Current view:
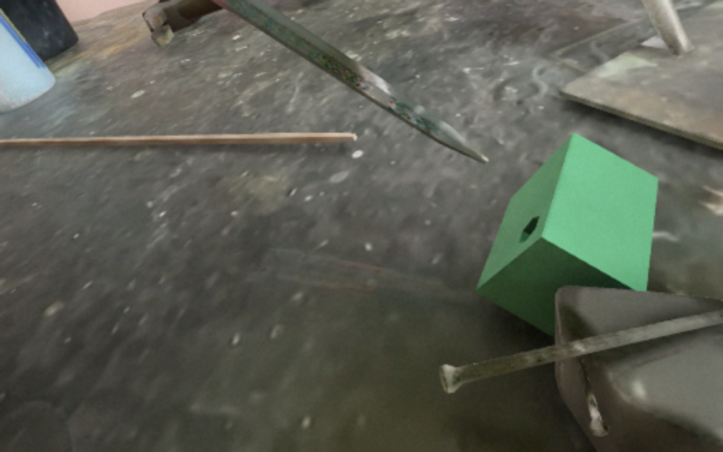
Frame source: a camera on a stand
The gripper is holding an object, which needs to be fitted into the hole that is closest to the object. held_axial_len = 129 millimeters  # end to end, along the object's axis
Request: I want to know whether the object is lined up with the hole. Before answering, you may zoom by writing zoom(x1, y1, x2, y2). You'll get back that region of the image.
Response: zoom(330, 50, 610, 330)
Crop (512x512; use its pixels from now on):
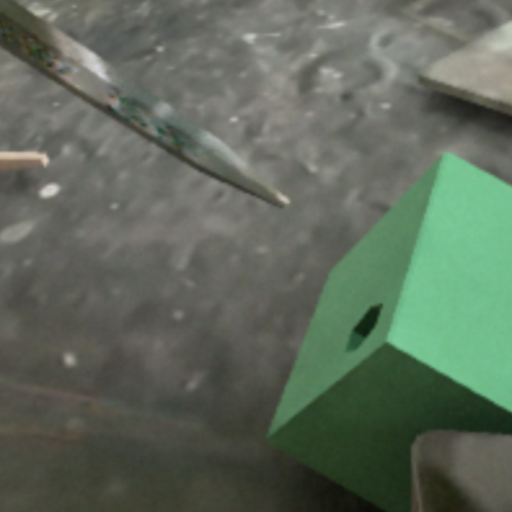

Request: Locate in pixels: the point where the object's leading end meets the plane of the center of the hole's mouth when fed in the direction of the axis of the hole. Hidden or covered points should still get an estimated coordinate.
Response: (396, 266)

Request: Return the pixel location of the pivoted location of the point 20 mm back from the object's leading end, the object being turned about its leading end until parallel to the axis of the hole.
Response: (153, 130)

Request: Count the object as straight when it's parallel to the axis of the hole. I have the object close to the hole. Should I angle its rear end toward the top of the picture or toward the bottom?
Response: Bottom

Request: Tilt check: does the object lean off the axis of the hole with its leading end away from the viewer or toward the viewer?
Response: toward

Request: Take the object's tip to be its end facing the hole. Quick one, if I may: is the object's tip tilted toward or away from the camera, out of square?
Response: Toward

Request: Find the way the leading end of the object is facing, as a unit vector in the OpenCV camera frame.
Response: [0.82, 0.57, -0.12]

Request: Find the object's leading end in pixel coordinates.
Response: (286, 205)

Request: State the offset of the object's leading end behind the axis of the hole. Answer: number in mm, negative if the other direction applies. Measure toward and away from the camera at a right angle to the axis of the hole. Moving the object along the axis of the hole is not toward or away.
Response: +3.3

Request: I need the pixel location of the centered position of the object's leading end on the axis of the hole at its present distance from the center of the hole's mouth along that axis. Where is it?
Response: (252, 265)

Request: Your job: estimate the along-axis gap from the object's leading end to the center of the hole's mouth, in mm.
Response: 16.2

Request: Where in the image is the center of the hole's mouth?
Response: (363, 328)

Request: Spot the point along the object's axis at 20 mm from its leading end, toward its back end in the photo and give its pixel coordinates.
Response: (159, 123)

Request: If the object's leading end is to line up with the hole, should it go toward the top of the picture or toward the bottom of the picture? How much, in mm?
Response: 8.8 mm down

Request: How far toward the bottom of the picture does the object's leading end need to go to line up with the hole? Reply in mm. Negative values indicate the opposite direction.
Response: +8.8

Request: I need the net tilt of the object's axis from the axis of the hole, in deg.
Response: 5.8
